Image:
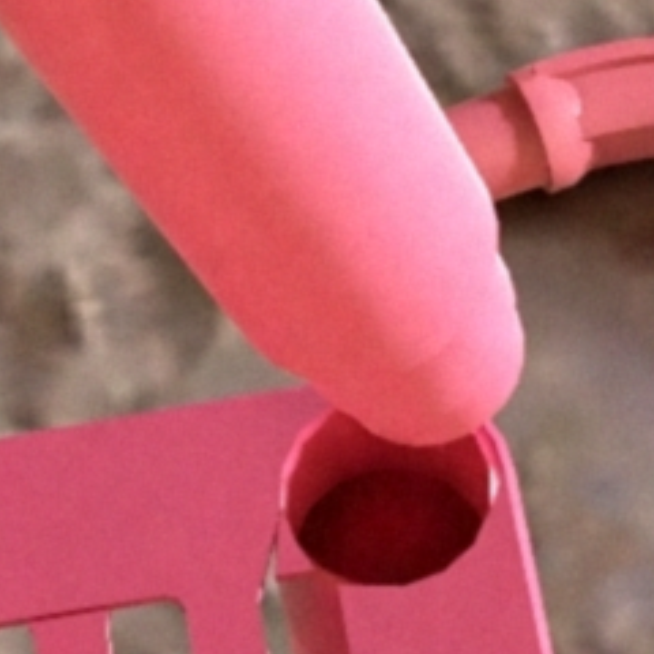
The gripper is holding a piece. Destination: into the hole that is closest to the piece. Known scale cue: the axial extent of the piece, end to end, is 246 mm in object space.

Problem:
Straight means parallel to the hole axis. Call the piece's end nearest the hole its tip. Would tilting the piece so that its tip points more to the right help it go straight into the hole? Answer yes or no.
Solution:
no

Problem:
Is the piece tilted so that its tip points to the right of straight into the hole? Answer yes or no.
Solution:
yes

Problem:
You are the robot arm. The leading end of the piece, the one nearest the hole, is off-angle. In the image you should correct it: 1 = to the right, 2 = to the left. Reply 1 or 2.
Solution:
2

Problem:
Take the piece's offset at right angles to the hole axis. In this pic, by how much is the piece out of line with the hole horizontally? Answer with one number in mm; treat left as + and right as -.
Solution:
-5 mm
